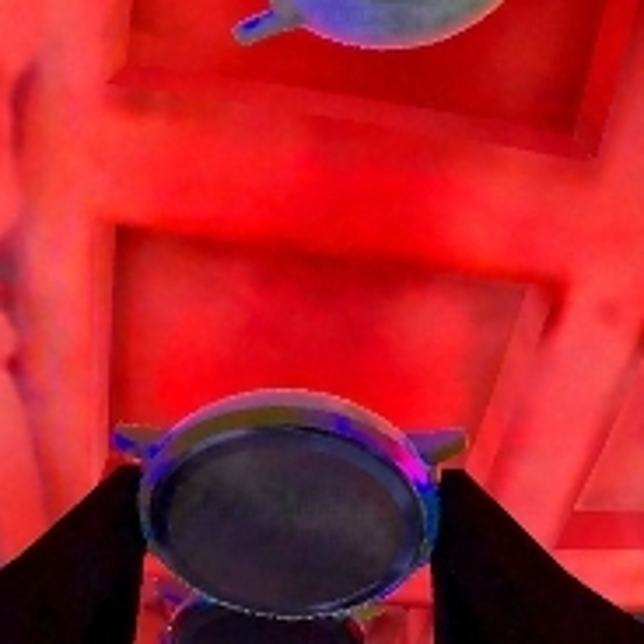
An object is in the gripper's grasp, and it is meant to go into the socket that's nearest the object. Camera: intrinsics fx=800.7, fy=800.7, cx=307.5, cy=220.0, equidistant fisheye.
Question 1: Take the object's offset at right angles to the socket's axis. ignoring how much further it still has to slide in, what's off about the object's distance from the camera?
it's too far
